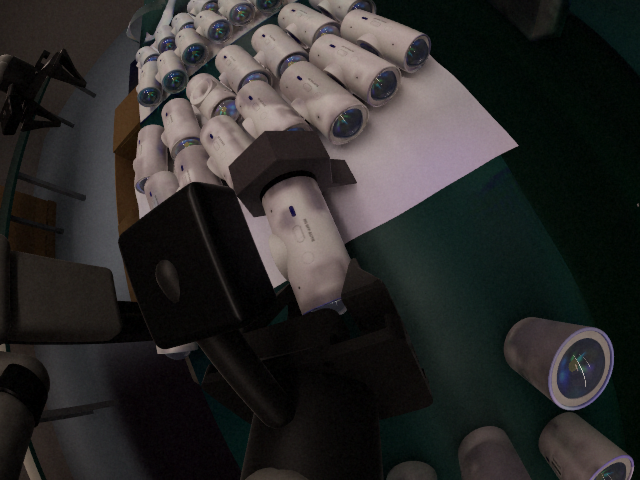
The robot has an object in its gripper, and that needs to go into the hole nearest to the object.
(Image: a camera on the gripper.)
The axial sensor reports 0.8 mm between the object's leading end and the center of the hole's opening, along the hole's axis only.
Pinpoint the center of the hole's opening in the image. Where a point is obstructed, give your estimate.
(288, 189)
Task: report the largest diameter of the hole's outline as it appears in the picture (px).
60 px
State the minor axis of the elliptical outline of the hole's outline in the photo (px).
30 px
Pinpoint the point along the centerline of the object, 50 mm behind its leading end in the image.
(311, 247)
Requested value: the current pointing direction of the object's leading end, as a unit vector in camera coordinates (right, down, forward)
[-0.36, -0.88, 0.30]
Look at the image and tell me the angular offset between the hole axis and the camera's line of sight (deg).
60°
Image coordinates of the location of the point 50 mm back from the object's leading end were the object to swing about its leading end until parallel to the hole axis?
(311, 246)
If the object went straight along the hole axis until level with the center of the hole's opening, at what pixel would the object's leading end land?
(289, 192)
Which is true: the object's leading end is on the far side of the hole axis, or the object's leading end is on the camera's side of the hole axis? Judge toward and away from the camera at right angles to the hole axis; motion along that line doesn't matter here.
far side
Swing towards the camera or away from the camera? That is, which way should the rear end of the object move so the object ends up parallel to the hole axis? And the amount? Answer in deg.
towards, 1°
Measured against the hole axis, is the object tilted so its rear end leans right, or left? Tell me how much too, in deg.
left, 1°
